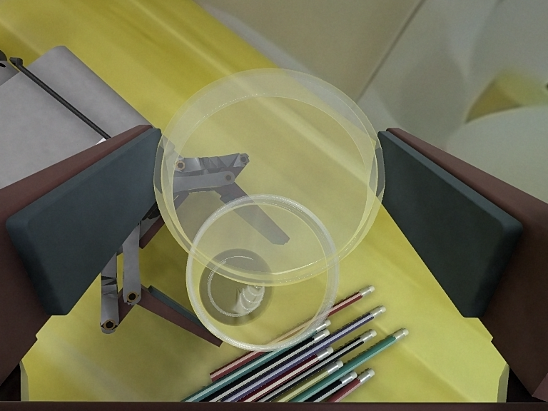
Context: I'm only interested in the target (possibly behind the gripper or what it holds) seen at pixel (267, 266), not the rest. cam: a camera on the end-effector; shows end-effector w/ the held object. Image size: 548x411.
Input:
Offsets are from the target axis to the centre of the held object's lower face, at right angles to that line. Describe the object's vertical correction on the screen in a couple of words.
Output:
Move it down
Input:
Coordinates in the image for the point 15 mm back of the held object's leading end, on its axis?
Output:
(269, 162)
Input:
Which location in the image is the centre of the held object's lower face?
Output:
(269, 180)
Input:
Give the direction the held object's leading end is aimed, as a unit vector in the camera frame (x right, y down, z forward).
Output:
[0.00, 0.28, 0.96]
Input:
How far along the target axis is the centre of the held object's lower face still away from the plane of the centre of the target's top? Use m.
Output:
Hard to tell when looking along the axis: probably 0.025 to 0.039 m. A side view would settle it.
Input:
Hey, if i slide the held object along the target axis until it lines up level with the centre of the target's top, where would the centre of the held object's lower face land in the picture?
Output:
(257, 207)
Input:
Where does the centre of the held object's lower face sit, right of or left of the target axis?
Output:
left
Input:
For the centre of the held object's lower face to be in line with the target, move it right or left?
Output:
right
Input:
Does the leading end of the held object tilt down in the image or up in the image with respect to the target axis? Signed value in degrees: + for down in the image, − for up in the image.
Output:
-2
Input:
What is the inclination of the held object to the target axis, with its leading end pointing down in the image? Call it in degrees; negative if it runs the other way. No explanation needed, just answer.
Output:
-2
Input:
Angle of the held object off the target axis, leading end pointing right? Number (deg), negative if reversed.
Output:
11
